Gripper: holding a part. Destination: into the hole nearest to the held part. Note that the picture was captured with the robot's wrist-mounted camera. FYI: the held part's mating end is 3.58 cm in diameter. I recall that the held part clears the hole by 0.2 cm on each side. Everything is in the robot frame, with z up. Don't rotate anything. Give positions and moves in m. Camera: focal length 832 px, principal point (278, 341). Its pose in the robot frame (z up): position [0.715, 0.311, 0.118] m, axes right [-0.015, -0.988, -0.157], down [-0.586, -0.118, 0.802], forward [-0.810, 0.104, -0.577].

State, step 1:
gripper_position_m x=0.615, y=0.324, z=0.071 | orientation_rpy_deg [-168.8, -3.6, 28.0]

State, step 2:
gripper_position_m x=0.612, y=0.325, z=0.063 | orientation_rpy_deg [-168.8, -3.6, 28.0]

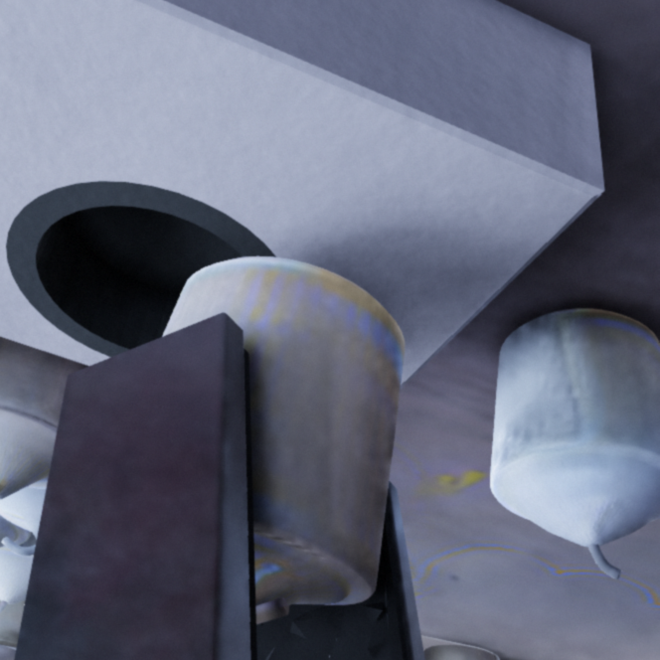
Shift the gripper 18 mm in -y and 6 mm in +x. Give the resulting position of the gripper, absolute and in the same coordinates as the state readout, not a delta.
x=0.618, y=0.307, z=0.063
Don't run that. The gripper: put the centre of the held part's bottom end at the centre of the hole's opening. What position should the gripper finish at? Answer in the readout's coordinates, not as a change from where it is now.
x=0.602, y=0.351, z=0.053
